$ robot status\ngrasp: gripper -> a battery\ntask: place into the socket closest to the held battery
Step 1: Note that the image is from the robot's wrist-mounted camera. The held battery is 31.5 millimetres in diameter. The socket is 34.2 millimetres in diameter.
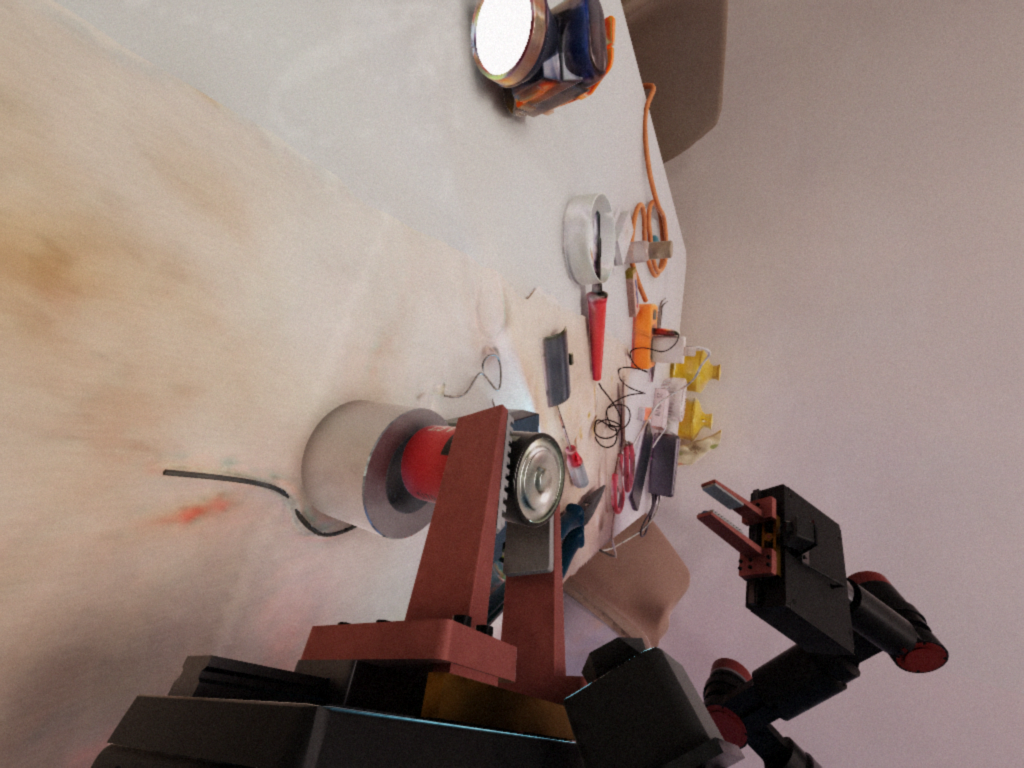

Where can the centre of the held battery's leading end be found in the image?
[430, 462]

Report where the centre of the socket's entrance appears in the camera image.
[416, 472]

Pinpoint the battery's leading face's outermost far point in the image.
[456, 468]

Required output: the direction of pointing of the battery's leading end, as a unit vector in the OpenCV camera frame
[-0.79, 0.02, 0.62]

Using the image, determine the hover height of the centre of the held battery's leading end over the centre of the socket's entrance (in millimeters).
4.7

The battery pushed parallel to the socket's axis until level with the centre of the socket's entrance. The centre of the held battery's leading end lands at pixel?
[422, 460]

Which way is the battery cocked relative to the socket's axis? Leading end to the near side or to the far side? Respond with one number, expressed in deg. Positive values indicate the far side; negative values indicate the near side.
+9.6

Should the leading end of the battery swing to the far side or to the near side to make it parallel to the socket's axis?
near side

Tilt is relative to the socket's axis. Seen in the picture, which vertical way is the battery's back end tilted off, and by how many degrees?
Up, 2.5°

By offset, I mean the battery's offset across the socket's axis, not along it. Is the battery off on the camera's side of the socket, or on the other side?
the other side

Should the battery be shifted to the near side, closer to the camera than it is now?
Yes
